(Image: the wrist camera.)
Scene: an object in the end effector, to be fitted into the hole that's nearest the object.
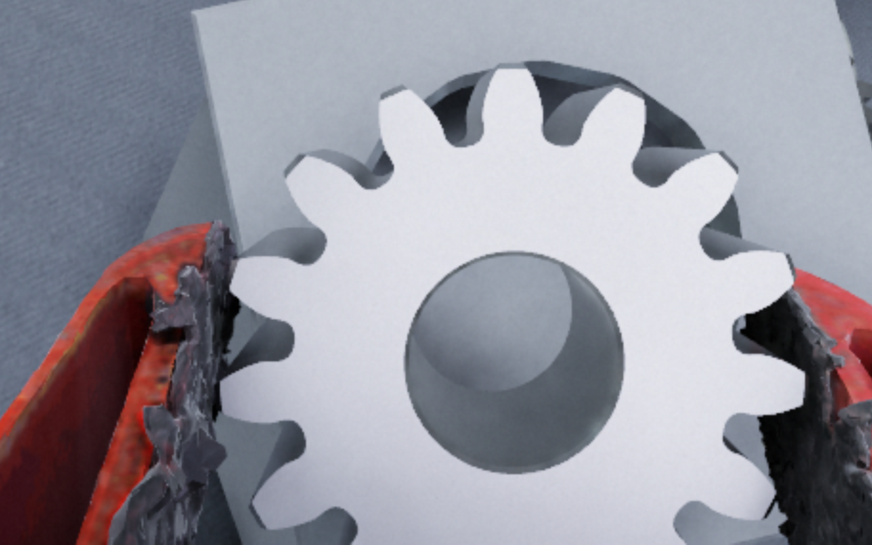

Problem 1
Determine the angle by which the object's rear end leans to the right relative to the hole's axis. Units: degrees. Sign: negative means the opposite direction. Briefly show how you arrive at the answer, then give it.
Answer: Leading end at [490, 308]
20 mm back along its center line: [508, 348]
If it were straight, that would be at [499, 333]
The difference has a component of 9.2 px to the right
At about 13.29 px/mm, that's 9.2 / 13.29 = 0.7 mm
Its rear end leans asin(0.7 / 20) = 2° that way, so its leading end points to the left
Answer: 2
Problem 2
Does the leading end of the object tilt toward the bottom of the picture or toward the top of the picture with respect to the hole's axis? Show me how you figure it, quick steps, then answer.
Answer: Leading end at [490, 308]
20 mm back along its center line: [508, 348]
If it were straight, that would be at [499, 333]
The difference has a component of 15.5 px toward the bottom of the picture
At about 13.51 px/mm, that's 15.5 / 13.51 = 1.1 mm
Its rear end leans asin(1.1 / 20) = 3° that way, so its leading end points toward the top of the picture
Answer: Up
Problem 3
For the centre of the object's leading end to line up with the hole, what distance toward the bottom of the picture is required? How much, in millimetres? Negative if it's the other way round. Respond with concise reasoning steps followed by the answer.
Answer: Leading end at [490, 308], hole at [540, 265]
Gap along the axis ≈ 19.4 mm
Pushed straight in, it lands at [484, 291]
Its miss has a component of 25.9 px toward the bottom of the picture
Scale that way ≈ 9.27 px/mm
Offset = 25.9 / 9.27 = 2.8 mm
Answer: -2.8
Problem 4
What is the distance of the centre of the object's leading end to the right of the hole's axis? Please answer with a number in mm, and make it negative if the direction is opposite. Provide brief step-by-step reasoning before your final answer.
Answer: Leading end at [490, 308], hole at [540, 265]
Gap along the axis ≈ 19.4 mm
Pushed straight in, it lands at [484, 291]
Its miss has a component of 56.5 px to the left
Scale that way ≈ 9.16 px/mm
Offset = 56.5 / 9.16 = 6.2 mm
Answer: -6.2
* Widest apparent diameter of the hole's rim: 415 px
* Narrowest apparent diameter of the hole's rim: 407 px
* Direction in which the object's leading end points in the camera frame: [-0.04, 0.04, 1.00]
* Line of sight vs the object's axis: 9°
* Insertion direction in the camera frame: [0.00, 0.10, 1.00]
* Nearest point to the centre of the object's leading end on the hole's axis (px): [556, 277]
